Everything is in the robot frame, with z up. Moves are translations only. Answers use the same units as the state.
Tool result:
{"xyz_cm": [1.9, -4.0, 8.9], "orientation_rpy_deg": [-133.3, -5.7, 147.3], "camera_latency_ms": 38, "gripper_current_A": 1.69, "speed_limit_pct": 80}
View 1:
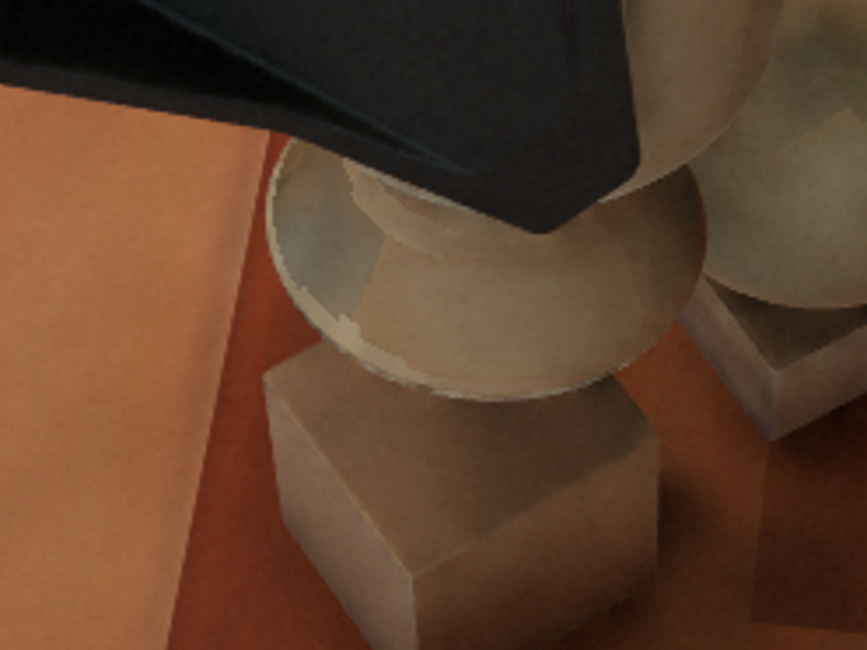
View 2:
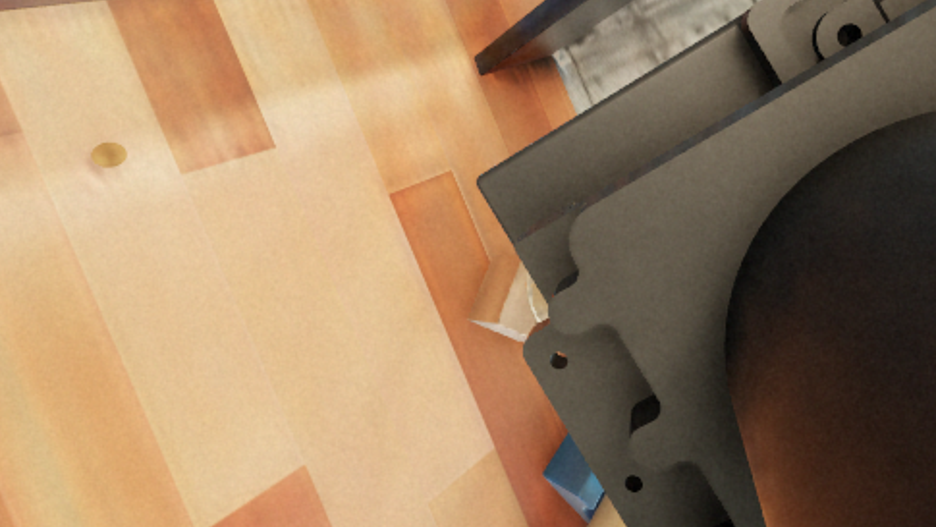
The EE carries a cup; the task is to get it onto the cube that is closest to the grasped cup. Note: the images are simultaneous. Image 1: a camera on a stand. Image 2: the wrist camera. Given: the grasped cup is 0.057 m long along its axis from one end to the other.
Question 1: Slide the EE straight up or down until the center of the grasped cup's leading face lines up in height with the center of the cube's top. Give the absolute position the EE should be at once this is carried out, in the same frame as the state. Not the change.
[1.9, -4.0, 6.5]
